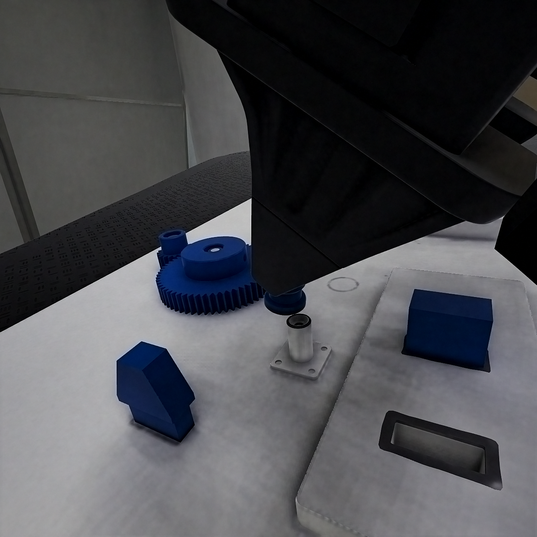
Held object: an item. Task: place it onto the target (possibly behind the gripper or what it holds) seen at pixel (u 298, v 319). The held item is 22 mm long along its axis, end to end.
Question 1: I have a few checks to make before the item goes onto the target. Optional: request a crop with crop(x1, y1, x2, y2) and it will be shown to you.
crop(250, 260, 350, 360)
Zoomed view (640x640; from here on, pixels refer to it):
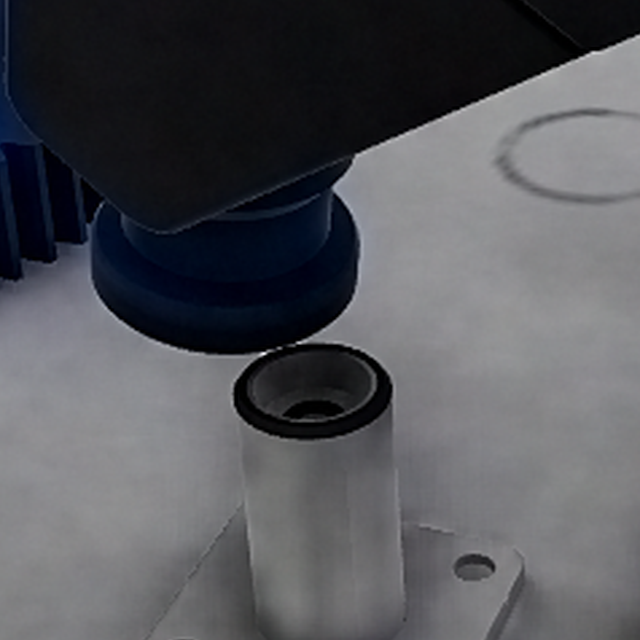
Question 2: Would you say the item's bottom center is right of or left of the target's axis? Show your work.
Bottom at (223, 275), target at (311, 383)
Gap along the axis ≈ 2.7 mm
Pushed straight on, it lands at (227, 316)
Its miss has a component of 77.6 px left
Scale that way ≈ 18.45 px/mm
Offset = 77.6 / 18.45 = 4.2 mm
Answer: Left
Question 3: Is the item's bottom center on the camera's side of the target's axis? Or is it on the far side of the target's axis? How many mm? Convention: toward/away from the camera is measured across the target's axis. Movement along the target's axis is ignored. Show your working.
Bottom at (223, 275), target at (311, 383)
Gap along the axis ≈ 2.7 mm
Pushed straight on, it lands at (227, 316)
Its miss has a component of 74.1 px away from the camera
Scale that way ≈ 10.2 px/mm
Offset = 74.1 / 10.2 = 7.3 mm
Answer: Far side, 7.3 mm
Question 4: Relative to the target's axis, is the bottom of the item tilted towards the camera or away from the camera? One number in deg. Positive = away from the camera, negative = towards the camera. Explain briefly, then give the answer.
If it were straight, the item would be seen about 59° from end-on
It's seen about 53° from end-on
Its top leans 59 - 53 = 6° towards the camera, so its bottom points away from the camera
Answer: 6
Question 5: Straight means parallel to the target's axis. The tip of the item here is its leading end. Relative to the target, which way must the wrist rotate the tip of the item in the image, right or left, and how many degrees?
Right, 6 degrees
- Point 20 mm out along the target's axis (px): (283, 42)
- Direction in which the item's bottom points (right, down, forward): [-0.01, 0.85, 0.52]
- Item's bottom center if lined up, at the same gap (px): (308, 340)
